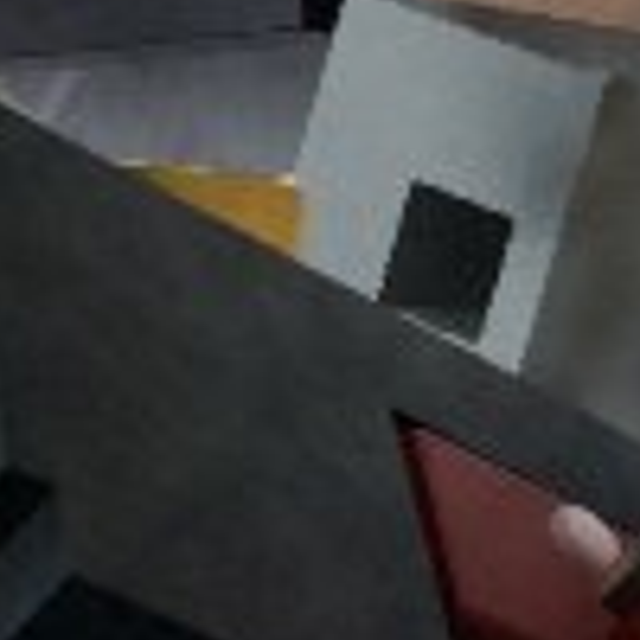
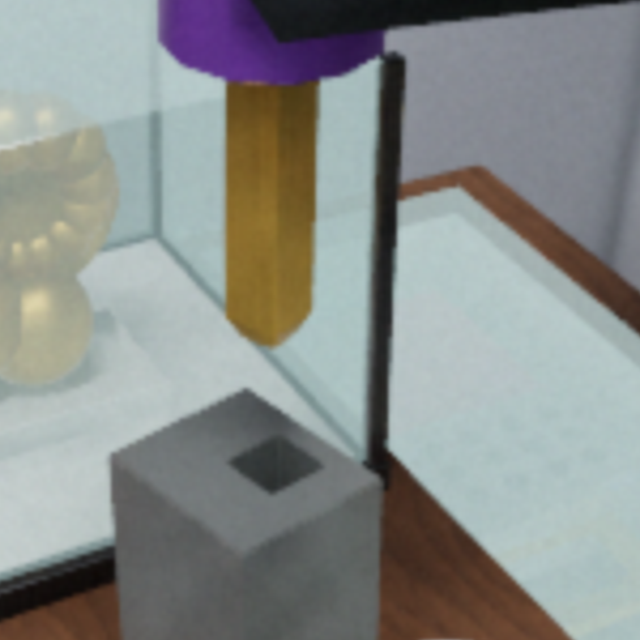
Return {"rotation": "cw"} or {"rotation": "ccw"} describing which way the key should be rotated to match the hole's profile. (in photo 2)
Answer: {"rotation": "cw"}

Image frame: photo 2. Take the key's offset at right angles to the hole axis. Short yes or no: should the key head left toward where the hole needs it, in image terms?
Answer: No
